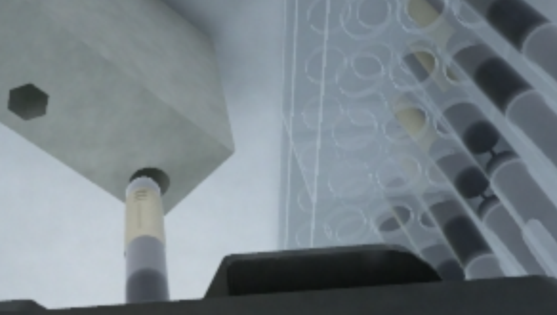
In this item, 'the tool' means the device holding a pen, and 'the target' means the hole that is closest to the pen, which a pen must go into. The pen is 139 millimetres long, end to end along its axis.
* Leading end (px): (143, 190)
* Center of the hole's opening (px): (149, 184)
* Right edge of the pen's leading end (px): (159, 189)
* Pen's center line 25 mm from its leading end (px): (144, 224)
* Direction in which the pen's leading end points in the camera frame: [0.00, -0.42, 0.91]
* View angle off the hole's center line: 37 deg
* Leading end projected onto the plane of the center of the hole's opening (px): (142, 184)
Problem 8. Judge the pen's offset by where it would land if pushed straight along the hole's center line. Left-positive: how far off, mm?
1.9 mm
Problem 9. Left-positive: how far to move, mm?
-1.9 mm
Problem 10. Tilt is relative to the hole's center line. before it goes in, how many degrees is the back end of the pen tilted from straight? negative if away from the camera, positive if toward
+17°
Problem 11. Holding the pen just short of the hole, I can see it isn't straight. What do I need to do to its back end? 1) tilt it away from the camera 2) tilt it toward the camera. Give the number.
1
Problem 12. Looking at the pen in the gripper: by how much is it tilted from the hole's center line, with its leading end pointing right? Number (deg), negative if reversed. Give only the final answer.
0
